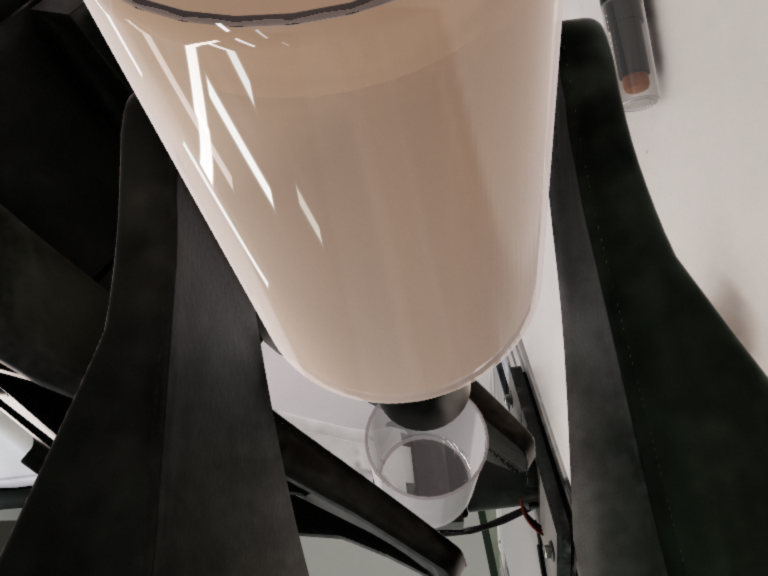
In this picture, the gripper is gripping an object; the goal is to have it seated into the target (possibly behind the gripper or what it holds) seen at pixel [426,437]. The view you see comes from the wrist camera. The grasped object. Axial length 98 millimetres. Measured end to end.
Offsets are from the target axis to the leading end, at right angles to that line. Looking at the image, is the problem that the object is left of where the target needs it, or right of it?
It's left of it.
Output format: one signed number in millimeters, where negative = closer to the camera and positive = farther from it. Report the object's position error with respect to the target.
5
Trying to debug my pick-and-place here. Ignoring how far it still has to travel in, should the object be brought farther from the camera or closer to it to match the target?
Closer
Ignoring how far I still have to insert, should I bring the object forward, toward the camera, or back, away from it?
I should bring it forward.
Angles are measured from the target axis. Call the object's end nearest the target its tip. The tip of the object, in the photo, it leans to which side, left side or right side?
right
